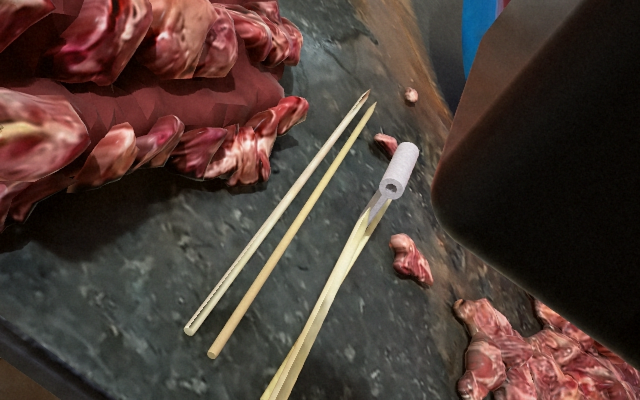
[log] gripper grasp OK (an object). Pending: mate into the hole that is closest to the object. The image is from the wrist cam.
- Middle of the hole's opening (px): (391, 188)
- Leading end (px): (370, 207)
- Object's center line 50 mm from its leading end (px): (339, 271)
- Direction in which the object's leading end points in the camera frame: [0.30, -0.47, 0.83]
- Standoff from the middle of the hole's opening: 18 mm
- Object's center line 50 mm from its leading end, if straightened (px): (336, 277)
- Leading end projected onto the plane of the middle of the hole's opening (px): (379, 187)
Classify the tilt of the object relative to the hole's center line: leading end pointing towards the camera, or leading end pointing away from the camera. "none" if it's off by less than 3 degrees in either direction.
Away
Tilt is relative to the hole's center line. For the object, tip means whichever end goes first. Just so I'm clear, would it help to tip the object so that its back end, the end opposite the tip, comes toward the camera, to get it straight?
No
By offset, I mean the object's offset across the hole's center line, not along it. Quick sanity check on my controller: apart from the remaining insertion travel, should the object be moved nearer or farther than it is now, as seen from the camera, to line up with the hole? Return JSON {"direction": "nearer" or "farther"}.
{"direction": "nearer"}
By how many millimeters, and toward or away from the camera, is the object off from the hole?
2 mm away from the camera.
